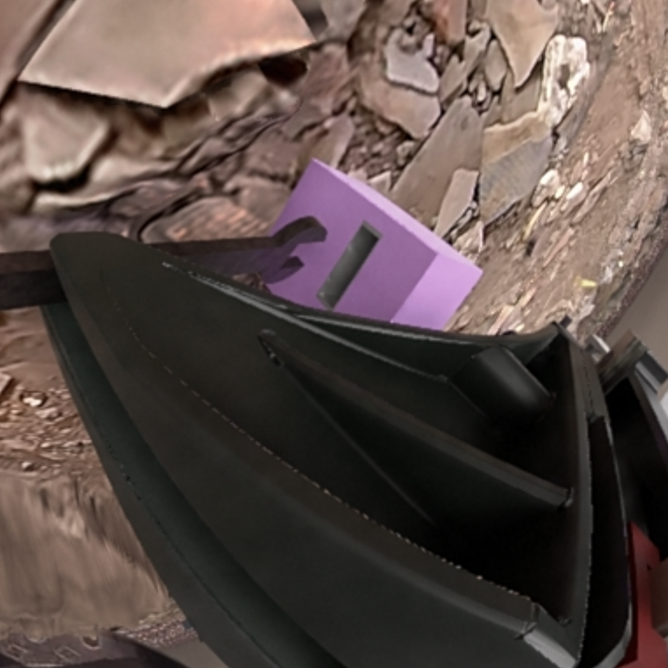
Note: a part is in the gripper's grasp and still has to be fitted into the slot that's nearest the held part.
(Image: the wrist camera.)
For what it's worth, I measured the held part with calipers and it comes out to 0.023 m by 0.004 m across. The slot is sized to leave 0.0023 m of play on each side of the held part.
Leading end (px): [310, 248]
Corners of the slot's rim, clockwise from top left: [362, 224], [379, 238], [332, 309], [318, 292]
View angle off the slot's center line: 40 degrees

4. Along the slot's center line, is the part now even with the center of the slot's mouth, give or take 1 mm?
No
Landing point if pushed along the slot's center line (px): [342, 257]

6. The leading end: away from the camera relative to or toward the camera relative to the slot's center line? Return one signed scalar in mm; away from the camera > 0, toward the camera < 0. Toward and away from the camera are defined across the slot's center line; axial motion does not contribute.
3.0

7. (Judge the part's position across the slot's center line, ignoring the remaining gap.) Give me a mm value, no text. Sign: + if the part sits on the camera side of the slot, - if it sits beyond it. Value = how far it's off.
-3.0

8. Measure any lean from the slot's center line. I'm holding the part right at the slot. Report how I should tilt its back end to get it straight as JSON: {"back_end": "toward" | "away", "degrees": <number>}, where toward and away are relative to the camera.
{"back_end": "away", "degrees": 15}

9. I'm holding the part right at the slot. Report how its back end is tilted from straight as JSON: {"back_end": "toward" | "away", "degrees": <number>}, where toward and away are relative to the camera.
{"back_end": "toward", "degrees": 15}

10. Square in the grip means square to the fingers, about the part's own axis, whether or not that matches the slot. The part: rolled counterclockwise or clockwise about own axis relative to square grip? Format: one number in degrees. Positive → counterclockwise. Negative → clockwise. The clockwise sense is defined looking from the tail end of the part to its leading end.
-5

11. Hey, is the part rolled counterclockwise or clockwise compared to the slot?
Clockwise

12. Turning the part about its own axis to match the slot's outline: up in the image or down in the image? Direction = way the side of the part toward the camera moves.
Up

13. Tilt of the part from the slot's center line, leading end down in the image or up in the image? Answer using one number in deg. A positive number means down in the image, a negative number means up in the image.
-12
